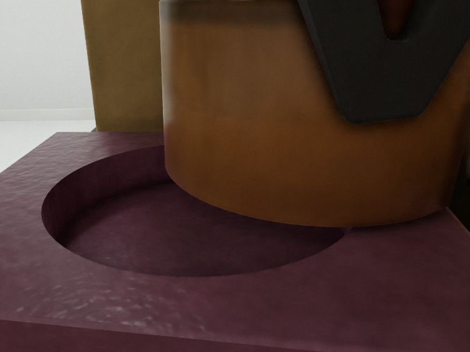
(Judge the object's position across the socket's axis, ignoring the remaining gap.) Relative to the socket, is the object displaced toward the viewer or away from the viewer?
Away from the viewer

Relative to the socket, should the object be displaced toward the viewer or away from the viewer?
Toward the viewer

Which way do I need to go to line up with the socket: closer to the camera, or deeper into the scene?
Closer to the camera.

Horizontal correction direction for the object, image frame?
left

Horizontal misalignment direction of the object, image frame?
right
